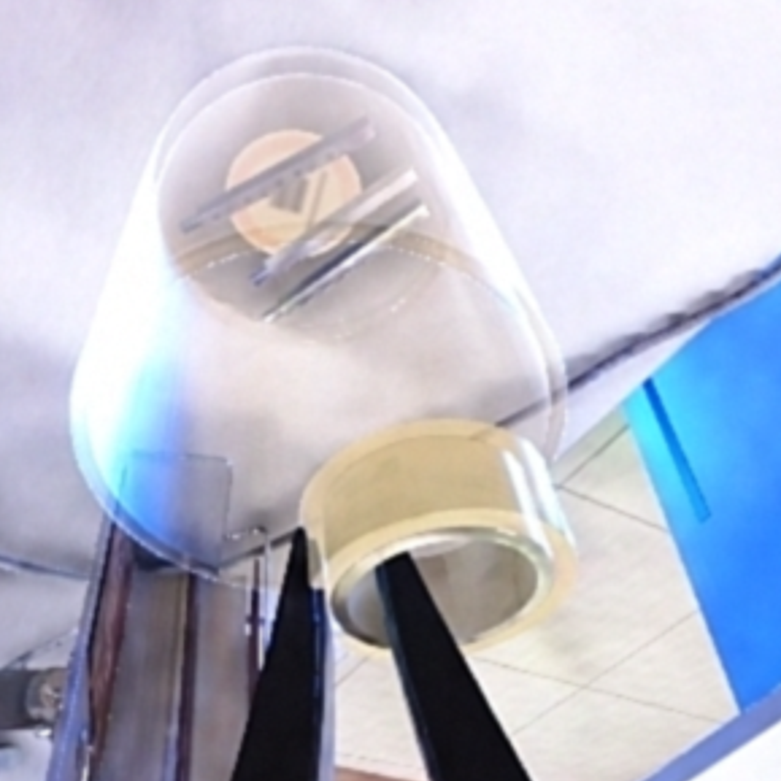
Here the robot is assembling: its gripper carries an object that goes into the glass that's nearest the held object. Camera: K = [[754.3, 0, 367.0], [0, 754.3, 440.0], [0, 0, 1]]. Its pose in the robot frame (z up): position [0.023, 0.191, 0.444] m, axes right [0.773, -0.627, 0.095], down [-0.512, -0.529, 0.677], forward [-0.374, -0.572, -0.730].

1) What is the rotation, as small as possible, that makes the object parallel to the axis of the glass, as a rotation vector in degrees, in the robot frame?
[-4, 1, 0]

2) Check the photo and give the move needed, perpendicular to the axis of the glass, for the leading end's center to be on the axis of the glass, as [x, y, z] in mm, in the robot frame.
[-6.6, 16.3, 0.0]

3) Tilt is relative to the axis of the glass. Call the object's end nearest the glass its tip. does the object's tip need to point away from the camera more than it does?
yes

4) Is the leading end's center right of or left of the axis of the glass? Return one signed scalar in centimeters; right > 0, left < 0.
+1.44

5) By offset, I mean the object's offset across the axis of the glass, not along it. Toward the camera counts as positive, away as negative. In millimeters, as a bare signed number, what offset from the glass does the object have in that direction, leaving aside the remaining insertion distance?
-10.1

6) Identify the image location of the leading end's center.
(423, 506)

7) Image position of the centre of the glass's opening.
(326, 447)

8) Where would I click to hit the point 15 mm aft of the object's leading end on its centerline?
(440, 583)

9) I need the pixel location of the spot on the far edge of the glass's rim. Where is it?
(353, 582)

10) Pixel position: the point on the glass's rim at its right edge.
(551, 414)

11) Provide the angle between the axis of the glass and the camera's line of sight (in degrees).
43.3°

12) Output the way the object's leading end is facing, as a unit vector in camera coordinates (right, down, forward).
[-0.12, -0.72, 0.69]

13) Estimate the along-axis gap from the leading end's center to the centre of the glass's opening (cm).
0.69 cm

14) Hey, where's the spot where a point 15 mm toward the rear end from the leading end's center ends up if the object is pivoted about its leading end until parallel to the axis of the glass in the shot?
(438, 580)

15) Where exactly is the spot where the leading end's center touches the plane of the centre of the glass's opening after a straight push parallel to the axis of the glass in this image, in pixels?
(417, 477)
